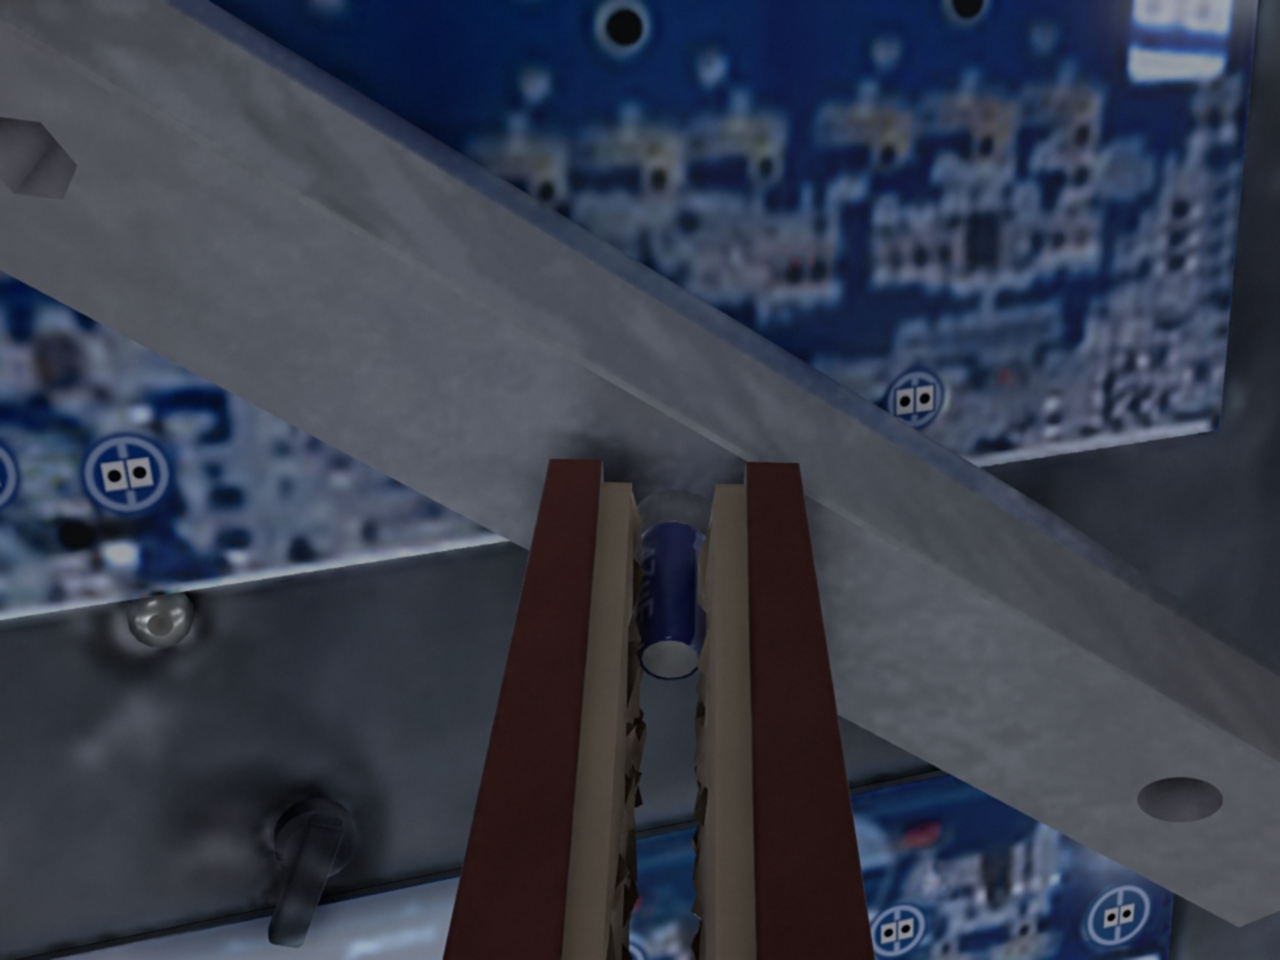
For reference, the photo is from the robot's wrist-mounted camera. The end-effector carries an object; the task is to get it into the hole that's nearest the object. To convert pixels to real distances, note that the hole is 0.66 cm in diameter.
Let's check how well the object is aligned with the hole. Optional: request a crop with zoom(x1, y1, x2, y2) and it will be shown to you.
zoom(460, 400, 780, 720)
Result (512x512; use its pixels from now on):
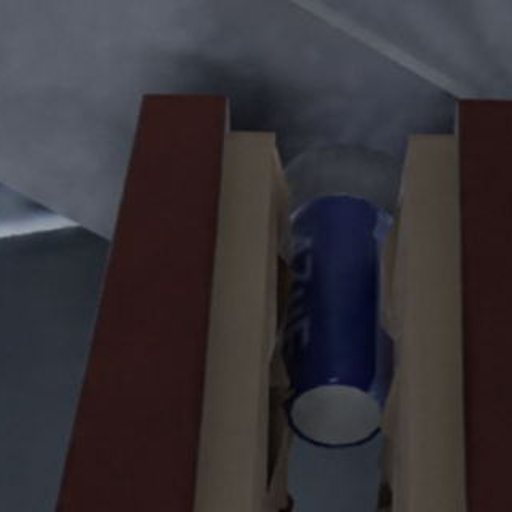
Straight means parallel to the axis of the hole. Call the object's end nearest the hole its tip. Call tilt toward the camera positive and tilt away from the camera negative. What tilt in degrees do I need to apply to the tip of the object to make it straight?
+4.6°
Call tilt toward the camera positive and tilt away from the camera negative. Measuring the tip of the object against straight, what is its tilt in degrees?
-4.6°
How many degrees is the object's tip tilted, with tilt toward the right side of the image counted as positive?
-6.6°
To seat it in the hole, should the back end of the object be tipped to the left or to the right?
left
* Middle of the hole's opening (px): (352, 195)
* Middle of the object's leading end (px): (341, 227)
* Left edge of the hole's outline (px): (279, 181)
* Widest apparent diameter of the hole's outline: 147 px
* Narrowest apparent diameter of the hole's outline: 98 px
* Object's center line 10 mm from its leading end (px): (336, 398)
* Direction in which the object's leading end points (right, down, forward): [0.04, -0.67, 0.74]
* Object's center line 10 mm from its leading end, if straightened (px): (306, 406)
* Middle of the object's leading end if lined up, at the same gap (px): (346, 226)
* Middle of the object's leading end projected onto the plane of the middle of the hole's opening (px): (347, 196)
